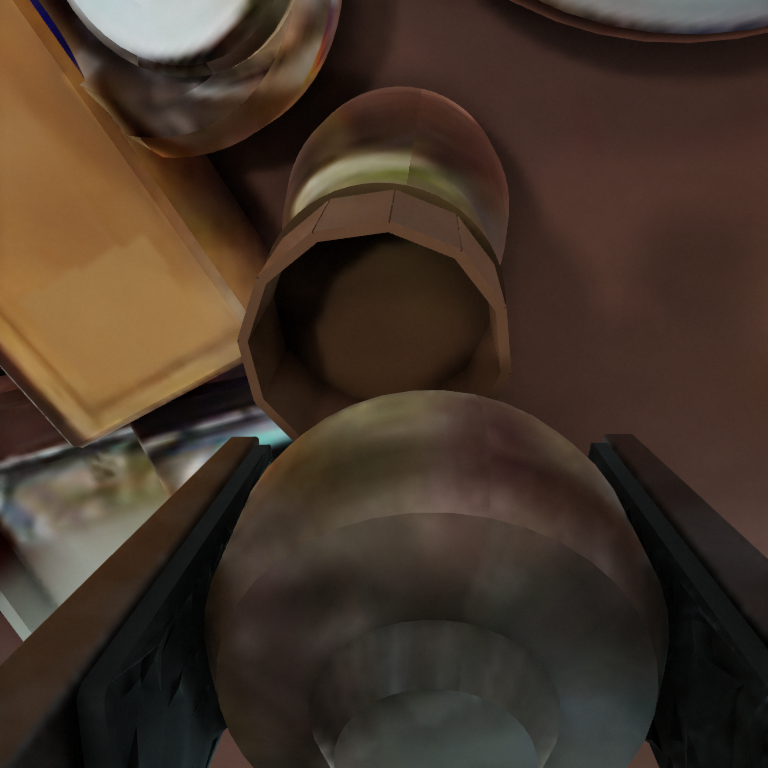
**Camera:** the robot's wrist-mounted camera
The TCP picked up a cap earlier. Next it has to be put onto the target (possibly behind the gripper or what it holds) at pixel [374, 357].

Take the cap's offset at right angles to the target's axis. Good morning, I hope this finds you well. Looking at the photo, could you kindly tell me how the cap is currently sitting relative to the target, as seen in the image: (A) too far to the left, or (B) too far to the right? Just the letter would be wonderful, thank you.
B
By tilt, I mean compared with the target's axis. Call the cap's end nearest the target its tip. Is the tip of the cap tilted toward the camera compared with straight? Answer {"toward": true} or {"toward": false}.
{"toward": false}
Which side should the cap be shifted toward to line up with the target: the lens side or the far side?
the lens side
